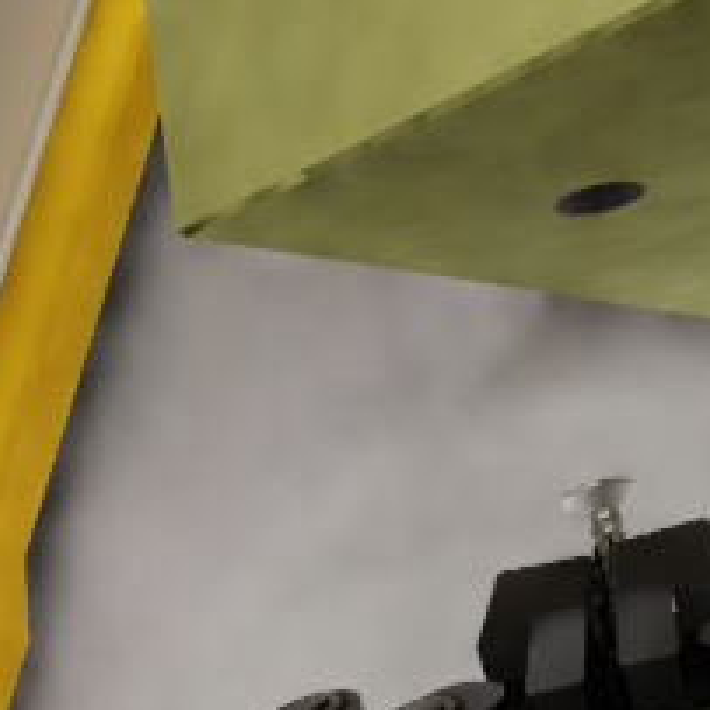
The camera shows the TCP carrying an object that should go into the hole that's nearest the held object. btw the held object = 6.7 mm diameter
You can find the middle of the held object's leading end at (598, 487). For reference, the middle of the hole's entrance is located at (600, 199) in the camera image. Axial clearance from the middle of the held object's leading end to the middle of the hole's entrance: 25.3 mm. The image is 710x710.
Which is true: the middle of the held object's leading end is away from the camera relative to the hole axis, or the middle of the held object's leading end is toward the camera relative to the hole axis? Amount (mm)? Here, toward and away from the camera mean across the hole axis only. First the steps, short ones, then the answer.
Leading end at (598, 487), hole at (600, 199)
Gap along the axis ≈ 25.3 mm
Pushed straight in, it lands at (543, 219)
Its miss has a component of 8.5 px away from the camera
Scale that way ≈ 3.22 px/mm
Offset = 8.5 / 3.22 = 2.6 mm
Answer: Away, 2.6 mm
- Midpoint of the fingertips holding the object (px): (626, 612)
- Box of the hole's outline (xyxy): [557, 183, 642, 214]
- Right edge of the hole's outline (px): (643, 190)
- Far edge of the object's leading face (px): (600, 495)
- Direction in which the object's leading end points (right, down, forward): [-0.21, -0.91, 0.35]
